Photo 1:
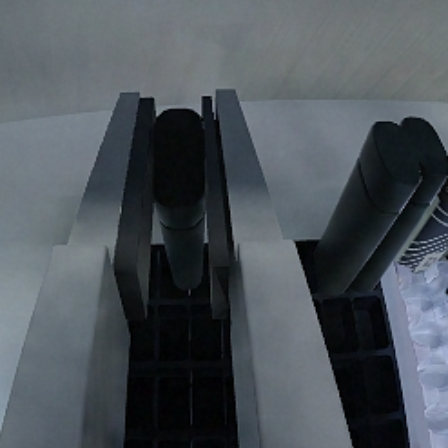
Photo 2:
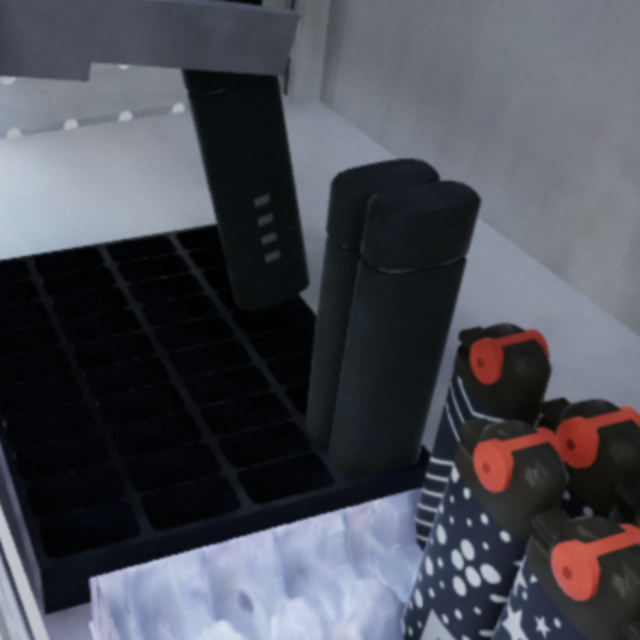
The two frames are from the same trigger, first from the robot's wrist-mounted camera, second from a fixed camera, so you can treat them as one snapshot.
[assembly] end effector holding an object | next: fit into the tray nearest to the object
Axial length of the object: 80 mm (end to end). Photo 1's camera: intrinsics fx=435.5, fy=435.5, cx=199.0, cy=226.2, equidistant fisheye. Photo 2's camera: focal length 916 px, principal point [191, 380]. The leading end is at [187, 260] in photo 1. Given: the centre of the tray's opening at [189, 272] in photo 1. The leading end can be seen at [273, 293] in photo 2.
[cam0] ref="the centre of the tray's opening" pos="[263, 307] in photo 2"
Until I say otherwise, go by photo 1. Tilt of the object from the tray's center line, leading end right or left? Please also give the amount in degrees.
0°

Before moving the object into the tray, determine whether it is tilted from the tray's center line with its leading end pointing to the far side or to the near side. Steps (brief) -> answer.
Leading end at [187, 260]
50 mm back along its center line: [182, 210]
If it were straight, that would be at [179, 168]
The difference has a component of 37.6 px to the near side
At about 3.01 px/mm, that's 37.6 / 3.01 = 12.5 mm
Its top leans asin(12.5 / 50) = 14° that way, so its leading end points to the far side
So: far side

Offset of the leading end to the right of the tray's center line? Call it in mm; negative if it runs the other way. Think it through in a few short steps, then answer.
Leading end at [187, 260], tray at [189, 272]
Gap along the axis ≈ 3.5 mm
Pushed straight in, it lands at [187, 265]
Its miss has a component of 1.0 px left
Scale that way ≈ 2.73 px/mm
Offset = 1.0 / 2.73 = 0.4 mm
So: -0.4

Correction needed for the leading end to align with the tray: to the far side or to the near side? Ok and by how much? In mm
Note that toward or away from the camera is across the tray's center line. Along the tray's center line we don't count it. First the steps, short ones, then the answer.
Photo 1: leading end at [187, 260], tray at [189, 272]
Photo 2: leading end at [273, 293], tray at [263, 307]
Let g be the gap along the axis, d the offset away from photo 1's camera, and s the offset to the right in photo 1
s ≈ -0.4 mm
In photo 1 it looks 4.3 mm out along the axis: 0.46 g + 0.89 d = 4.3
In photo 2 it looks 3.9 mm out along the axis: 0.83 g + 0.29 d - 0.48 s = 3.9
Solving: g = 3.4 mm, d = 3.1 mm
So: 3.1 mm to the near side
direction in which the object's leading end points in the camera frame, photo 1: [-0.01, 0.33, 0.94]
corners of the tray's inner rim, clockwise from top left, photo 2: [172, 233], [234, 223], [378, 400], [302, 419]
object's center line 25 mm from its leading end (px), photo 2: [259, 222]
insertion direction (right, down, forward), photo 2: [-0.02, 0.78, 0.63]
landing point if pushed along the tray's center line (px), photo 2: [272, 304]

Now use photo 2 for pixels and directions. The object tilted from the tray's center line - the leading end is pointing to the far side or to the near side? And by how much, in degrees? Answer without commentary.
8° to the far side
